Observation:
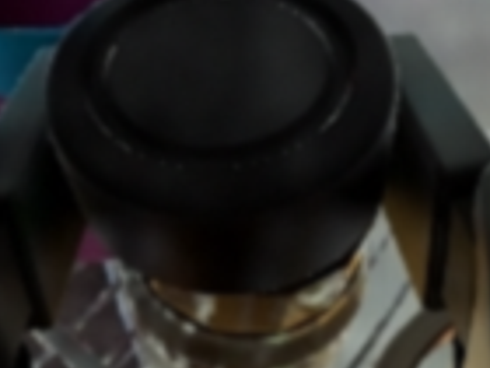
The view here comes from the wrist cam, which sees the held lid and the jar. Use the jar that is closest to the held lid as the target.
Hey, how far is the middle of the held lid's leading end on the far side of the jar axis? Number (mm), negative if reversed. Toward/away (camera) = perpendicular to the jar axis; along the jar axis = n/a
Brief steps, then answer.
Lower end at [230, 159], jar at [251, 183]
Gap along the axis ≈ 7.0 mm
Pushed straight on, it lands at [229, 185]
Its miss has a component of 3.6 px to the near side
Scale that way ≈ 5.51 px/mm
Offset = 3.6 / 5.51 = 0.7 mm
Answer: -0.7

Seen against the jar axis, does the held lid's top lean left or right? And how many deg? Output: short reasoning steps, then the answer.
Lower end at [230, 159]
10 mm back along its center line: [224, 112]
If it were straight, that would be at [233, 115]
The difference has a component of 9.1 px left
At about 7.77 px/mm, that's 9.1 / 7.77 = 1.2 mm
Its top leans asin(1.2 / 10) = 7° that way, so its lower end points right
Answer: Left, 7 degrees

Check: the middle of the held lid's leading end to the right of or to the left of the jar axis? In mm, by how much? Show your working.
Lower end at [230, 159], jar at [251, 183]
Gap along the axis ≈ 7.0 mm
Pushed straight on, it lands at [229, 185]
Its miss has a component of 21.8 px left
Scale that way ≈ 6.81 px/mm
Offset = 21.8 / 6.81 = 3.2 mm
Answer: Left, 3.2 mm
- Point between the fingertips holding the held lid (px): [227, 98]
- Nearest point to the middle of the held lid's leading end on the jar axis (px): [253, 157]
